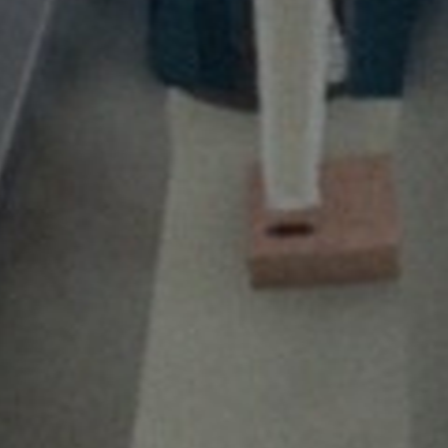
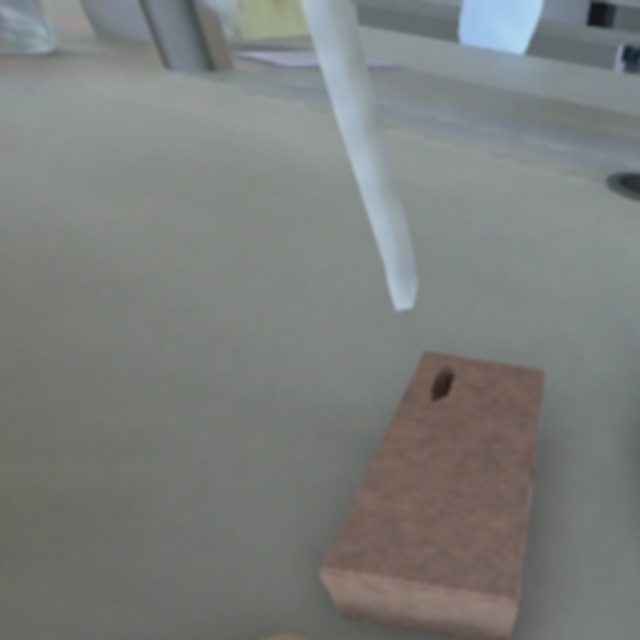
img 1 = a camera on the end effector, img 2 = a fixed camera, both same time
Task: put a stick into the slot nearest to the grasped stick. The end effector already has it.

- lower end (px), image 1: (292,205)
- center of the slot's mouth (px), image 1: (290,230)
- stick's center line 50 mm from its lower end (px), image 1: (294,89)
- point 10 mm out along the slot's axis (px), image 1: (287,207)
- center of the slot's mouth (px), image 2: (442,383)
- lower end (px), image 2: (410,297)
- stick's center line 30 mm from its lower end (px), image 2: (339,47)
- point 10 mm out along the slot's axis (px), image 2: (441,340)
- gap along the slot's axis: 18 mm
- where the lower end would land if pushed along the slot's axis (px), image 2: (417,383)
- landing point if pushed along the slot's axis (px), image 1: (296,247)

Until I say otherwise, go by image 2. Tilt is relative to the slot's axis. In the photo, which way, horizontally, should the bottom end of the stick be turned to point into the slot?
Left

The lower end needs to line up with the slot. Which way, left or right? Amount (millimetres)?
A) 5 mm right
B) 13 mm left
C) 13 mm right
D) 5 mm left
A

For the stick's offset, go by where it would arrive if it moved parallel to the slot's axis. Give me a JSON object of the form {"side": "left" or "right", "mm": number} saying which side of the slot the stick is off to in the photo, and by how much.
{"side": "left", "mm": 5}

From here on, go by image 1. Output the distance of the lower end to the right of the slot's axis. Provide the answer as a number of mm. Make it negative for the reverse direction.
1
